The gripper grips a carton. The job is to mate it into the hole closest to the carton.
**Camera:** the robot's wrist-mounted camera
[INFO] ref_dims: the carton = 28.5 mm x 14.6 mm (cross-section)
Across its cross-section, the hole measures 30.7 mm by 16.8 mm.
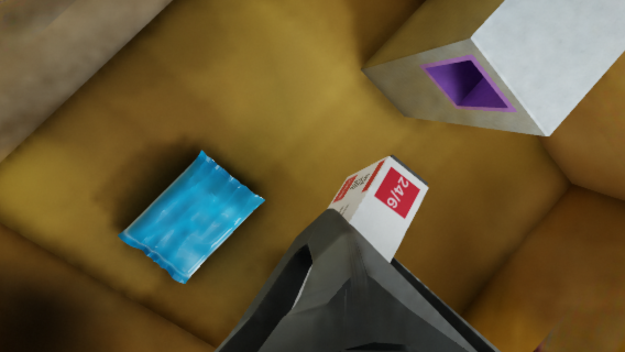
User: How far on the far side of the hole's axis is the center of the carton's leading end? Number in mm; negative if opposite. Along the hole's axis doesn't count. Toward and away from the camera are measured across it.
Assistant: 6.5

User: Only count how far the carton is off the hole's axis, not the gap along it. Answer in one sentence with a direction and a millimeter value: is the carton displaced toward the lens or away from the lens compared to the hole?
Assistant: It is displaced 6.5 mm away from the lens.

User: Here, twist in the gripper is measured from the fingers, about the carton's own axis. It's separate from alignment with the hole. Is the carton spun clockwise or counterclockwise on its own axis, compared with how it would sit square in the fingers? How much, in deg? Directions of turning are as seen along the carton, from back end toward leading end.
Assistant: counterclockwise, 8.1 deg

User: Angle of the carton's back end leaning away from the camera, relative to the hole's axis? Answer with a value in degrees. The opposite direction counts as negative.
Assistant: -22.7

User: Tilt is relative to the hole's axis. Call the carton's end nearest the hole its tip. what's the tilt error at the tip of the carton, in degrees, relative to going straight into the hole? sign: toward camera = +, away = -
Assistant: -22.7°

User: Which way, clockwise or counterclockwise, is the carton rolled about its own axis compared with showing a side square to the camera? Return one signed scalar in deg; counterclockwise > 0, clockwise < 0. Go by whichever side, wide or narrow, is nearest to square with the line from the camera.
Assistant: -17.8

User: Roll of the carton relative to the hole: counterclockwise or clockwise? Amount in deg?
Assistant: counterclockwise, 4.9 deg

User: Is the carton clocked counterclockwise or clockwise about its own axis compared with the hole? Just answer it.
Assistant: counterclockwise

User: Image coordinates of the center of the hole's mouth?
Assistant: (462, 86)

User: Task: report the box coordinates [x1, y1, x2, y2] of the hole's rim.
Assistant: [424, 59, 508, 108]

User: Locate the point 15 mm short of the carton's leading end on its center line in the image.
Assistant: (362, 220)

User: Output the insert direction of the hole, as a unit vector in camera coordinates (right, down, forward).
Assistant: [0.67, -0.74, 0.09]

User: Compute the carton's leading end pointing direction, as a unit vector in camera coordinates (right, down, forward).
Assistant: [0.43, -0.78, 0.45]

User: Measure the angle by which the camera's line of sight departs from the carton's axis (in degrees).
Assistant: 64.9 deg

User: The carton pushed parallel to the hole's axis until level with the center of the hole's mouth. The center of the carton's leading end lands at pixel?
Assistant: (462, 96)
